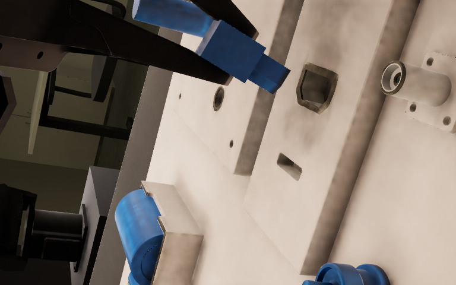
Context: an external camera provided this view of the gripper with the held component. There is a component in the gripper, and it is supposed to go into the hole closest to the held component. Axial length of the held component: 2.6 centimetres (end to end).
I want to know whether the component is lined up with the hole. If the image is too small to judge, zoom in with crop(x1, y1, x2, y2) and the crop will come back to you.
crop(180, 0, 400, 220)
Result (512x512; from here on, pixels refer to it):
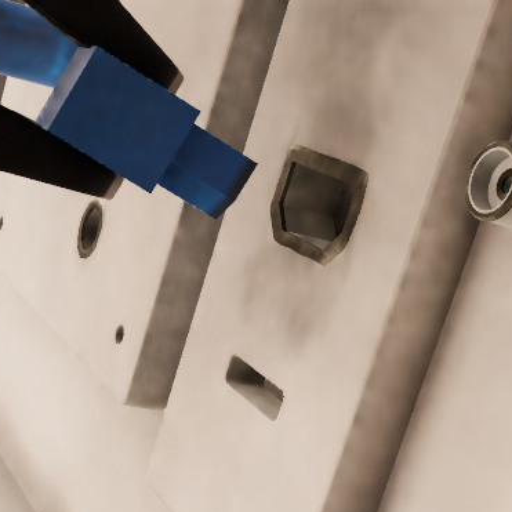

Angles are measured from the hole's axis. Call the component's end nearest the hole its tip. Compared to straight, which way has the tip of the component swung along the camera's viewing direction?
Toward the camera

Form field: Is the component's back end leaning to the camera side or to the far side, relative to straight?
The back end leans 12° to the far side.

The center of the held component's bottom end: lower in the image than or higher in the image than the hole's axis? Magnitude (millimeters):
lower, 0.2 mm
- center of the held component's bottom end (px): (223, 186)
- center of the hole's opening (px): (312, 206)
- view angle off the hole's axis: 59 degrees
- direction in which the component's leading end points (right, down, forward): [0.84, 0.48, 0.23]
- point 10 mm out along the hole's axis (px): (251, 191)
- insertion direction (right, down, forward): [0.90, 0.16, 0.39]
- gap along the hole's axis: 14.5 mm
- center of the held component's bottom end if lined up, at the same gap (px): (222, 184)
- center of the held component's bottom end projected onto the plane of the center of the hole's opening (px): (313, 208)
